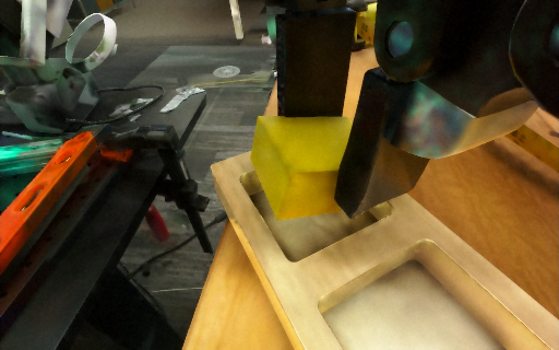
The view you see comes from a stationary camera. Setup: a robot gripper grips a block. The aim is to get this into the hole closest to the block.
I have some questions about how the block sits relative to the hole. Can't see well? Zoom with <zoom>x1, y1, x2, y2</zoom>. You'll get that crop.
<zoom>110, 20, 440, 350</zoom>
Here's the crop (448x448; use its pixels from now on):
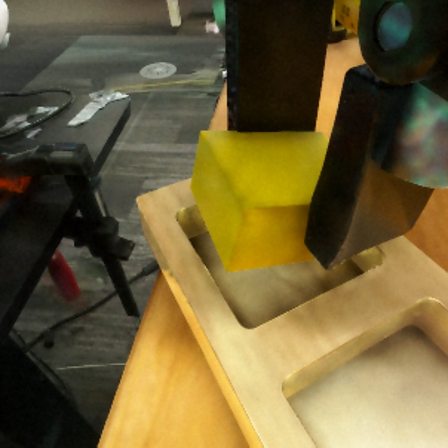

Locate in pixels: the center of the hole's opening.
[273, 235]

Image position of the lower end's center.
[270, 220]

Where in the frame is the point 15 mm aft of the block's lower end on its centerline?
[288, 165]

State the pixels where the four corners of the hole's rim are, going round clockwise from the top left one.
[172, 214], [293, 168], [391, 258], [244, 334]

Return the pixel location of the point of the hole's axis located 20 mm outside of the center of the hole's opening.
[277, 171]

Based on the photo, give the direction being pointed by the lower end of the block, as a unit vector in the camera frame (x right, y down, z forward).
[-0.19, 0.78, 0.60]

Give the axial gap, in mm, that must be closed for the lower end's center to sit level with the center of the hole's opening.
6.9 mm

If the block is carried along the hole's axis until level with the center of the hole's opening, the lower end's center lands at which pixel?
[270, 240]

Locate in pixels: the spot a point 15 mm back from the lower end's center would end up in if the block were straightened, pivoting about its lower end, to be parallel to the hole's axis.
[272, 168]

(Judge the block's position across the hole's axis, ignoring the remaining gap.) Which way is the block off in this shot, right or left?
It's off to the left.

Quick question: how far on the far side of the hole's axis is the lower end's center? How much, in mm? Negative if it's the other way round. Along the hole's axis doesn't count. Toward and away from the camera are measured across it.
-1.7

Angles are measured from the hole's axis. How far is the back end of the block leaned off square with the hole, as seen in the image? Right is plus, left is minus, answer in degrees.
13°

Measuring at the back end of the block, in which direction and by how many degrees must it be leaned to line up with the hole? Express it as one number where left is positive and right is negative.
+13°

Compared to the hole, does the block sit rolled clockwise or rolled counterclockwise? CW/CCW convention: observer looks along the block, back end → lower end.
clockwise

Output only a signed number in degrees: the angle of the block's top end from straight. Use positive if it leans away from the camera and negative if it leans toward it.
8

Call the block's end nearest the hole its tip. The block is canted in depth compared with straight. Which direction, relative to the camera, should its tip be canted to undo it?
Away from the camera
